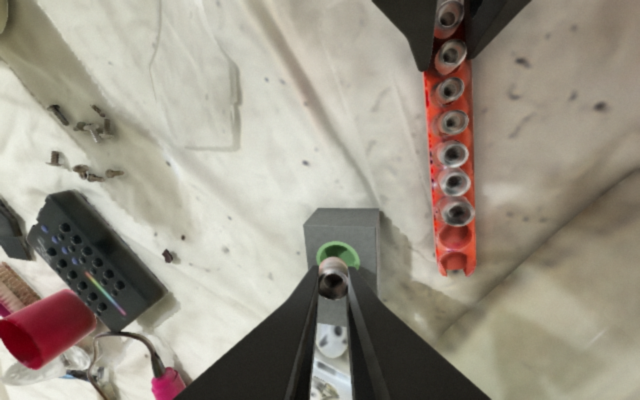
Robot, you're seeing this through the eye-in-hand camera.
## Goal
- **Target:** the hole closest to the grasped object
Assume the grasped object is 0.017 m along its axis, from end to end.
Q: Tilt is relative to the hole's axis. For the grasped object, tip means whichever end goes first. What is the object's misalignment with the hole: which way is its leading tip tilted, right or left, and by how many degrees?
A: Left, 8 degrees
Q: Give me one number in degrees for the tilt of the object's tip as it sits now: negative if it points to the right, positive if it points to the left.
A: +8°
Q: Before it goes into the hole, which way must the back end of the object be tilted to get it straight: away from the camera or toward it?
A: The back end must be tilted 17° away from the camera.
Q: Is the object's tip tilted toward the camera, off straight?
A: No.
